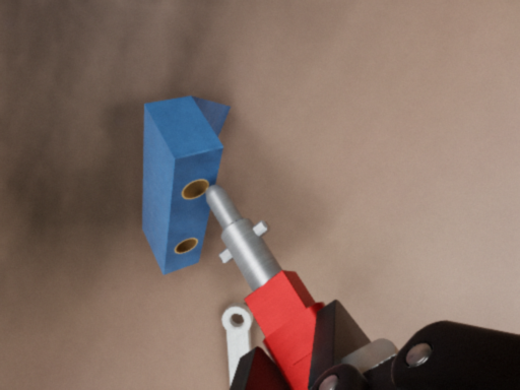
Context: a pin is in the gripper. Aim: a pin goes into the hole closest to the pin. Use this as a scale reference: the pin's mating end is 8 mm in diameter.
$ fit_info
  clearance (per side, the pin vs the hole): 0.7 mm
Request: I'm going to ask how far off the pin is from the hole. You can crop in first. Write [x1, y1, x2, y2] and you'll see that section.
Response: [160, 150, 270, 260]
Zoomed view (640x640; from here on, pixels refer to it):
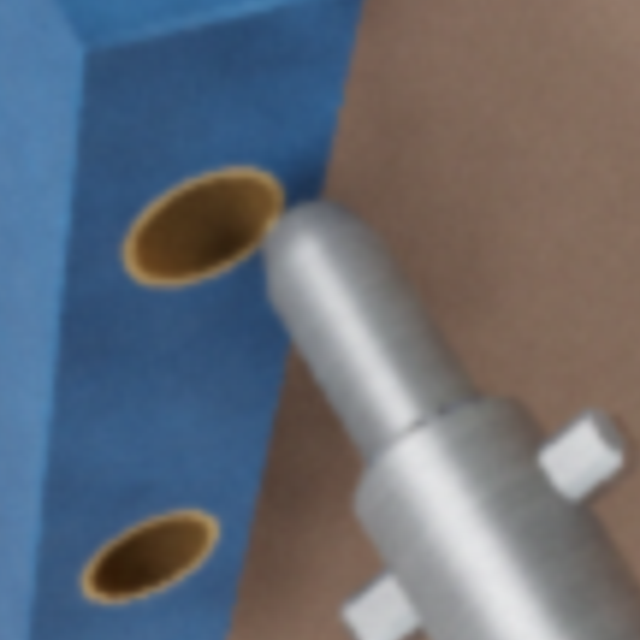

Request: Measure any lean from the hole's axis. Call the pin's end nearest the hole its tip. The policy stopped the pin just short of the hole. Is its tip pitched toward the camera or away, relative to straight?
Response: Its tip is pitched toward the camera.

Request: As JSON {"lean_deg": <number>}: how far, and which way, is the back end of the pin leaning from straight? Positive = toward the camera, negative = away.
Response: {"lean_deg": -4}

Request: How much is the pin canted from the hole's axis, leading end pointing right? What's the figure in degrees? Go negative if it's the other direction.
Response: -1

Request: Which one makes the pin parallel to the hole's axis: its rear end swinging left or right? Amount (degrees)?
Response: 1° left

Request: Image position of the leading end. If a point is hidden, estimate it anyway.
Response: (300, 225)

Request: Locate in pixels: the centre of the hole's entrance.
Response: (204, 228)

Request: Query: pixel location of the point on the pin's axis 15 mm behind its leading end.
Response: (416, 415)

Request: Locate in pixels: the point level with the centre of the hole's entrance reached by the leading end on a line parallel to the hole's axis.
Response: (279, 189)

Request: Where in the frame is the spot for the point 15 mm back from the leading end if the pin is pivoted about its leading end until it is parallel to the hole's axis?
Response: (409, 411)
